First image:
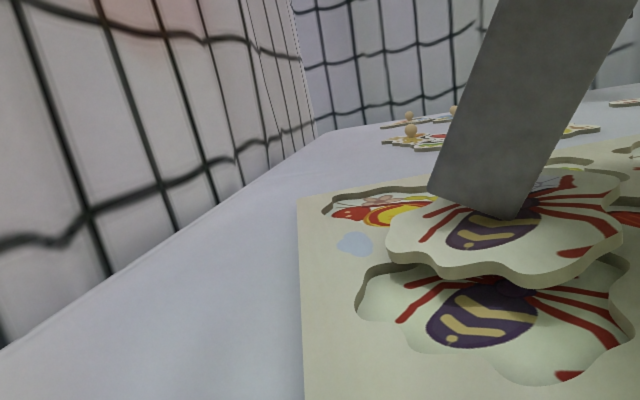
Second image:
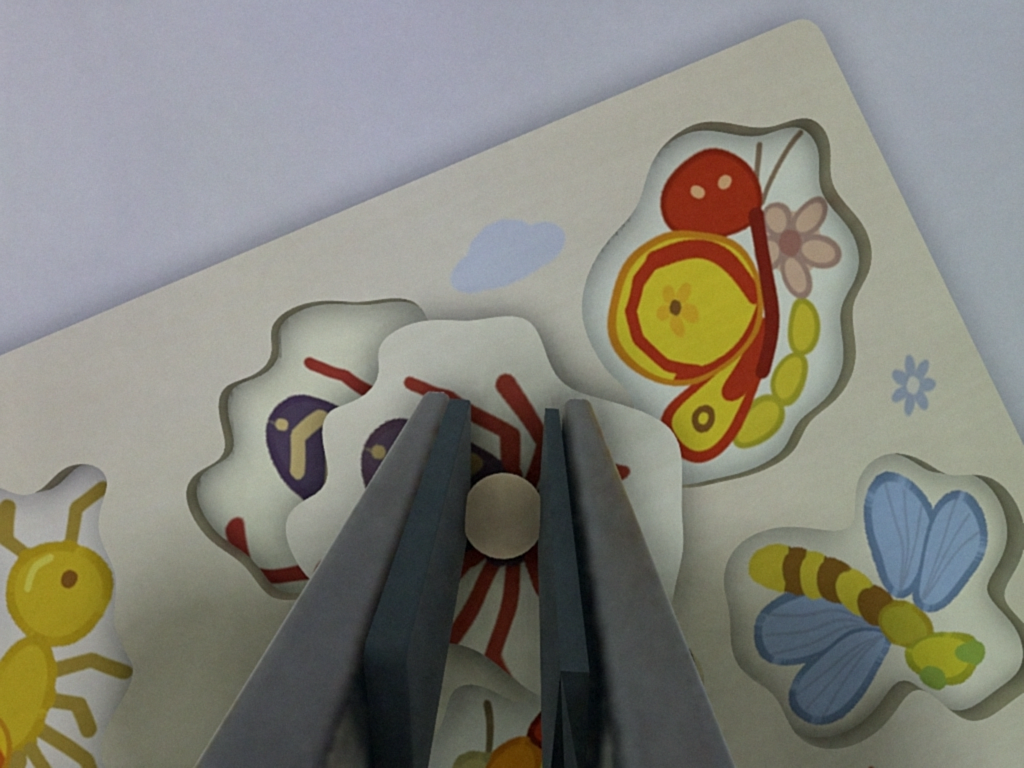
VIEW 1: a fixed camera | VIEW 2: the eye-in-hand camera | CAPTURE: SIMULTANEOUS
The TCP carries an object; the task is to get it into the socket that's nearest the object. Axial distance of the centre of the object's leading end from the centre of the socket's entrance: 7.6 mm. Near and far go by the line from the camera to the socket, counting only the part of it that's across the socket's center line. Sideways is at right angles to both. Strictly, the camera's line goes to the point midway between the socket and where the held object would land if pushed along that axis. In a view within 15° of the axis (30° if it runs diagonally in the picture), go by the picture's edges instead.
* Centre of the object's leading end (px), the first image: (502, 221)
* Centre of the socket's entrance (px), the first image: (489, 280)
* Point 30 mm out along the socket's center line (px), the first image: (482, 158)
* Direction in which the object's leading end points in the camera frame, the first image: [0.29, 0.92, 0.28]
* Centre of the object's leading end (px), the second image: (489, 502)
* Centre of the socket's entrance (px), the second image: (379, 470)
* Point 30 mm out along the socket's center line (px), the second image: (335, 502)
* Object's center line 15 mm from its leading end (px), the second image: (484, 511)
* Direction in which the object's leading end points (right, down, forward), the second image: [0.00, 0.14, 0.99]
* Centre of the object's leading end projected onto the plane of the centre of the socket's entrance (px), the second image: (488, 494)
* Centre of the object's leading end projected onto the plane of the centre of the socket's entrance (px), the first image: (503, 246)

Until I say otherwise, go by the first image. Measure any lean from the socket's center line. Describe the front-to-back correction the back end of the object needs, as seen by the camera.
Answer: Leaning away from the camera

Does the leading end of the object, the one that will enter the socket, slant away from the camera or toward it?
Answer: away

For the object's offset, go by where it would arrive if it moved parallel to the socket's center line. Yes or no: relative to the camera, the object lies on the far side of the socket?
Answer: Yes

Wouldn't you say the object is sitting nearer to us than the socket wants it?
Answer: No

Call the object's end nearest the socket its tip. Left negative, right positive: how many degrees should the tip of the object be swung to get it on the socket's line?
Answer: -5.7°

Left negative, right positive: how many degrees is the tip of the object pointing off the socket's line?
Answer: 5.7°

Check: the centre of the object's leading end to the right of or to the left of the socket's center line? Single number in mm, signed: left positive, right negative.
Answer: -4

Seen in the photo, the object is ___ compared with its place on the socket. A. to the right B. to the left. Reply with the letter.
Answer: A
